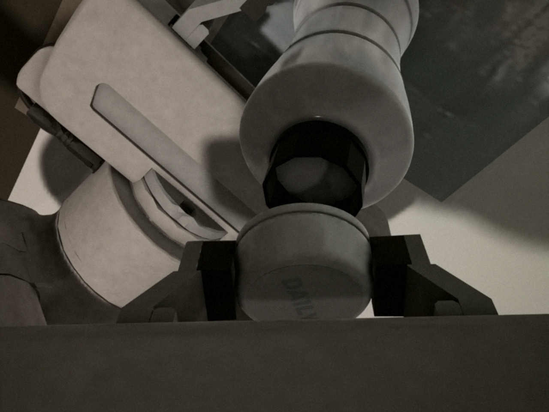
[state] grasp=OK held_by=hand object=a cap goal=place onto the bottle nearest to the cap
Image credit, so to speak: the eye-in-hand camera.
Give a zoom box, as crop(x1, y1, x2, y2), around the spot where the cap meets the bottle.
crop(120, 80, 400, 360)
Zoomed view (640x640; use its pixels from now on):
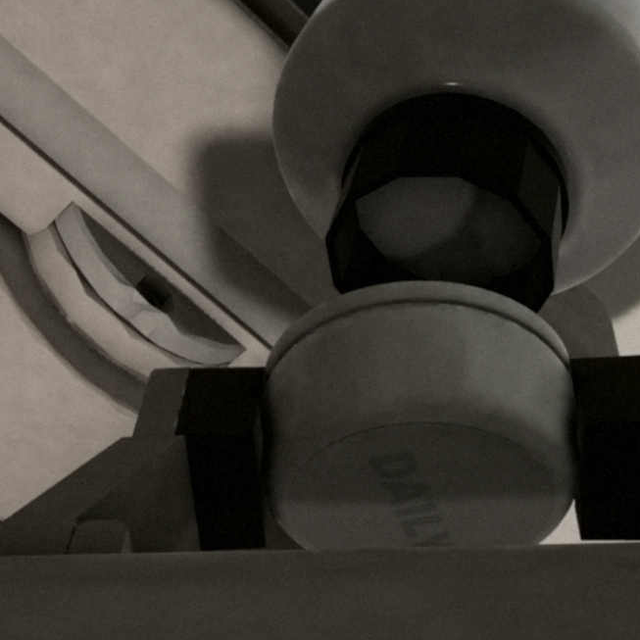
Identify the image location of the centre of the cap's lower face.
(417, 383)
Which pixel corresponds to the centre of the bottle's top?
(439, 263)
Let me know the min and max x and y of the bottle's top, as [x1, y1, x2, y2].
[327, 169, 552, 349]
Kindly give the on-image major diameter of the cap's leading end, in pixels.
309 px
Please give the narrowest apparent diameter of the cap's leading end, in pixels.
194 px
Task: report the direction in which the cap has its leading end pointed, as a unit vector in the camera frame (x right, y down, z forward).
[0.00, -0.73, 0.68]
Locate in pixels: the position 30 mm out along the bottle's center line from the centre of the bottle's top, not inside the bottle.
(406, 402)
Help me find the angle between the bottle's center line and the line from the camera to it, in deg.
39°
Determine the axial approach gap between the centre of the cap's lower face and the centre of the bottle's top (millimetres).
29.0 mm
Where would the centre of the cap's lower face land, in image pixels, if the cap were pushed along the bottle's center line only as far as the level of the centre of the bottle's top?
(447, 250)
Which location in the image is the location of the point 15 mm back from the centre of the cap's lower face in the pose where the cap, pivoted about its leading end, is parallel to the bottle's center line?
(397, 465)
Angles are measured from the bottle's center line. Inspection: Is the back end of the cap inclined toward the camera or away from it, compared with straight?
The back end is inclined 6° away from the camera.
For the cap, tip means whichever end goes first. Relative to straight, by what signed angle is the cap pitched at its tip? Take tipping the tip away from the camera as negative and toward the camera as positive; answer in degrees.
+6°
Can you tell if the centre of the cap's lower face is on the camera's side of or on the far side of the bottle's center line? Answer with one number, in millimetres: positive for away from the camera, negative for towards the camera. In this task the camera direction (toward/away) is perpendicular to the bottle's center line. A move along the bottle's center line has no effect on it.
-2.9
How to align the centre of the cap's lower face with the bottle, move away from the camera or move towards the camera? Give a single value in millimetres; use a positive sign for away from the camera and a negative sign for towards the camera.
2.9
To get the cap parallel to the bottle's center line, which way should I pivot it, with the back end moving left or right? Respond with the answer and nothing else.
Left
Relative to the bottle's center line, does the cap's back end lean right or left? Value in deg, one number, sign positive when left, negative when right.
-12
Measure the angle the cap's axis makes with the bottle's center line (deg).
13°
